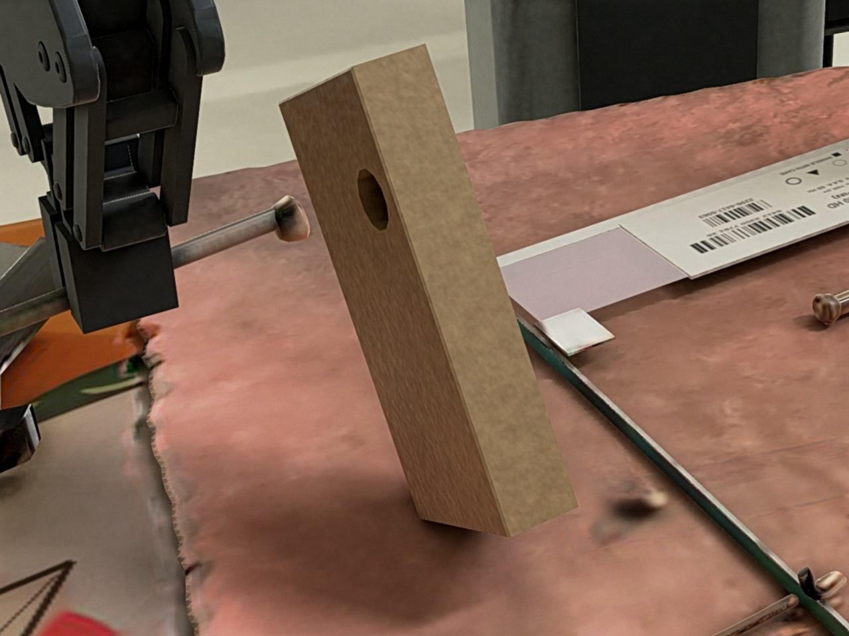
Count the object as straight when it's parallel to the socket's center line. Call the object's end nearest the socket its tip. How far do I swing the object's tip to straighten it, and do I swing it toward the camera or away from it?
4°, away from the camera

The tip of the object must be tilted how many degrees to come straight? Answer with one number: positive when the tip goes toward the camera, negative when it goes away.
-4°

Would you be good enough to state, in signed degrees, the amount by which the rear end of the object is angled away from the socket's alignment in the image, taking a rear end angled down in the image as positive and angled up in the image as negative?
+2°

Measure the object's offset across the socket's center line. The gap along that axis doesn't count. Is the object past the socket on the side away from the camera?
No

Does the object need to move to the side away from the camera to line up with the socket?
Yes

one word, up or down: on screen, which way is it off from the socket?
up
